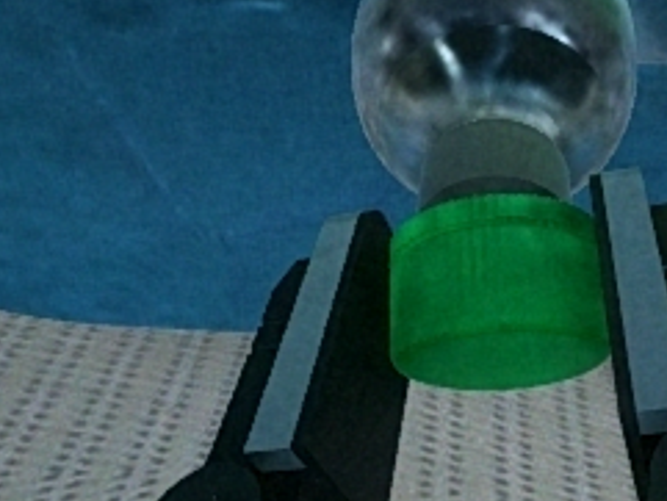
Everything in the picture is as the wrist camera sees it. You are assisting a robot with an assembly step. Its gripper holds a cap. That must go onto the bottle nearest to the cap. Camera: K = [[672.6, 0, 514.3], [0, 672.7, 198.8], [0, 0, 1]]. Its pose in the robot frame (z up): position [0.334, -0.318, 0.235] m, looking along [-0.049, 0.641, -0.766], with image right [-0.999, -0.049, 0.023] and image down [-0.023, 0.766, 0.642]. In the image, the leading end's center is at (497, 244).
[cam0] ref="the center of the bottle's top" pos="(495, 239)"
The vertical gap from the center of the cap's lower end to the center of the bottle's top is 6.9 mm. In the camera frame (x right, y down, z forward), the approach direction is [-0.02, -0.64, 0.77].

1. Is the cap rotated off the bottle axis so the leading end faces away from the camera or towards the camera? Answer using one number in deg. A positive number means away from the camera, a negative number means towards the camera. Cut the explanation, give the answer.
-20.3
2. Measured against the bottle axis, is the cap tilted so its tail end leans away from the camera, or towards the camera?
Away
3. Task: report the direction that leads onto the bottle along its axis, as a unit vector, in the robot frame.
[0.00, 0.00, -1.00]
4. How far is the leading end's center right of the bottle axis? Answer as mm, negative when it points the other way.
0.3
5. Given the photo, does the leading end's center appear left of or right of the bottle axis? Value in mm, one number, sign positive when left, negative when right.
-0.3
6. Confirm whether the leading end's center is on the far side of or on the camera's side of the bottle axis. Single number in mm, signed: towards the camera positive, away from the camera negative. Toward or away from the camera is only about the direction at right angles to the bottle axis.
5.4
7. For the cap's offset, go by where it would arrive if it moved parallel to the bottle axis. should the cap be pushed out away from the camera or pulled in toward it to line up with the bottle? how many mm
pushed out away from the camera, 5.4 mm
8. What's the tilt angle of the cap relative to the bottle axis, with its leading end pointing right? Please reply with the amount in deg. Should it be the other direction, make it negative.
-2.7
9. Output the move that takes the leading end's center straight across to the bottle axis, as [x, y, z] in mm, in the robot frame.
[0.2, 5.5, 0.0]
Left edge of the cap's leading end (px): (390, 249)
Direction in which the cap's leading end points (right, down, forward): [-0.06, -0.87, 0.49]
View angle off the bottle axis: 43.4 degrees
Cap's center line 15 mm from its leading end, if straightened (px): (497, 326)
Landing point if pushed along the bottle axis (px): (497, 213)
